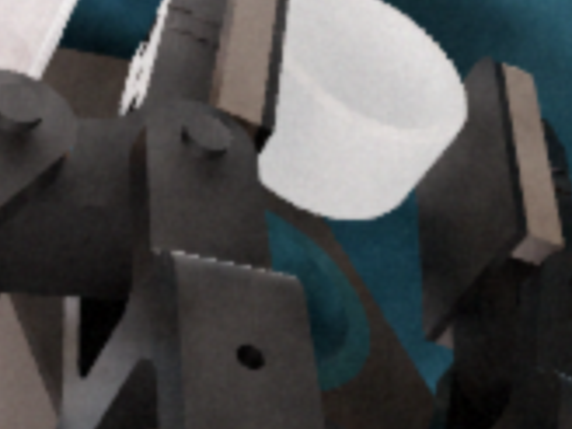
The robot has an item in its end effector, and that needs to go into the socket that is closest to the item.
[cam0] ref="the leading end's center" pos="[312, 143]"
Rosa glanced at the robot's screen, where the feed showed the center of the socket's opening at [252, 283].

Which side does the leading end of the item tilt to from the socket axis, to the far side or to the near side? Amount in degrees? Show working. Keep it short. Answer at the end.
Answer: If it were straight, the item would be seen about 63° from end-on
It's seen about 54° from end-on
Its tail end leans 63 - 54 = 9° to the near side, so its leading end points to the far side
Answer: far side, 9 degrees

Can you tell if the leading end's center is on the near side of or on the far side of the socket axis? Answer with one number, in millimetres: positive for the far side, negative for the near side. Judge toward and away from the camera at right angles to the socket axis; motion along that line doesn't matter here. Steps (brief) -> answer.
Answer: Leading end at [312, 143], socket at [252, 283]
Gap along the axis ≈ 23.7 mm
Pushed straight in, it lands at [234, 257]
Its miss has a component of 11.7 px to the far side
Scale that way ≈ 3.69 px/mm
Offset = 11.7 / 3.69 = 3.2 mm
Answer: 3.2

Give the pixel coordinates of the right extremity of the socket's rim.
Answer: [343, 345]

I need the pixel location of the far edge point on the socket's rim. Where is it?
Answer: [284, 235]

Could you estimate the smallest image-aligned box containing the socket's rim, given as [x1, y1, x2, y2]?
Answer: [149, 205, 347, 369]

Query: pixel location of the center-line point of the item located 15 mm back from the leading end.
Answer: [361, 71]

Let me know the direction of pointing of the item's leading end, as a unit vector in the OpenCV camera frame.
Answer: [-0.50, 0.66, 0.56]

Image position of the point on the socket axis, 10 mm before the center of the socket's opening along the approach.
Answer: [284, 237]

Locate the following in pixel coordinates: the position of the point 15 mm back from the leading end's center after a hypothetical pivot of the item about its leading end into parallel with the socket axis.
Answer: [366, 64]
